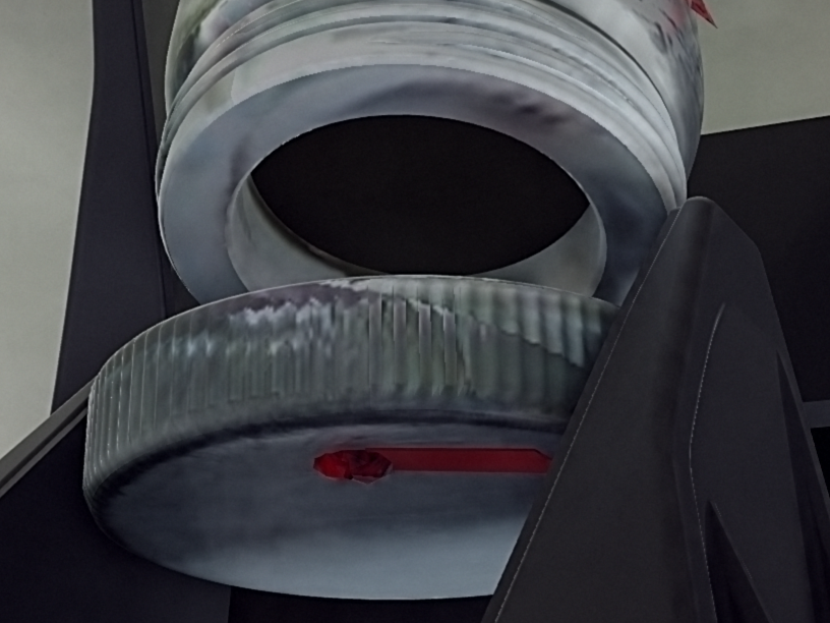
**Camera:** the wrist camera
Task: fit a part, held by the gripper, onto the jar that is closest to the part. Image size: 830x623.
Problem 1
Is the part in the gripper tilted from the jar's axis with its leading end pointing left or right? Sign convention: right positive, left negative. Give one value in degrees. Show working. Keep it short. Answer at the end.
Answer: Leading end at (399, 406)
10 mm back along its center line: (401, 518)
If it were straight, that would be at (390, 507)
The difference has a component of 12.6 px right
At about 12.16 px/mm, that's 12.6 / 12.16 = 1.0 mm
Its back end leans asin(1.0 / 10) = 6° that way, so its leading end points left
So: -6
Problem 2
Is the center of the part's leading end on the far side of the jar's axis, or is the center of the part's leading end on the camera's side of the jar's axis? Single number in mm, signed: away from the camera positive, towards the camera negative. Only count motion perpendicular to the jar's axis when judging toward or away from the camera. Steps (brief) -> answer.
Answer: Leading end at (399, 406), jar at (413, 251)
Gap along the axis ≈ 11.5 mm
Pushed straight on, it lands at (409, 300)
Its miss has a component of 49.3 px away from the camera
Scale that way ≈ 7.12 px/mm
Offset = 49.3 / 7.12 = 6.9 mm
So: +6.9
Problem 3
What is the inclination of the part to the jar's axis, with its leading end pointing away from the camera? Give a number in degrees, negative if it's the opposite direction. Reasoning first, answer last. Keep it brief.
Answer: Leading end at (399, 406)
10 mm back along its center line: (401, 518)
If it were straight, that would be at (390, 507)
The difference has a component of 13.6 px away from the camera
At about 6.15 px/mm, that's 13.6 / 6.15 = 2.2 mm
Its back end leans asin(2.2 / 10) = 13° that way, so its leading end points towards the camera
So: -13
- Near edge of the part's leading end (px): (421, 270)
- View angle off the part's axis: 69°
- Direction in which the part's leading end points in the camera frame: [0.00, -0.91, 0.41]
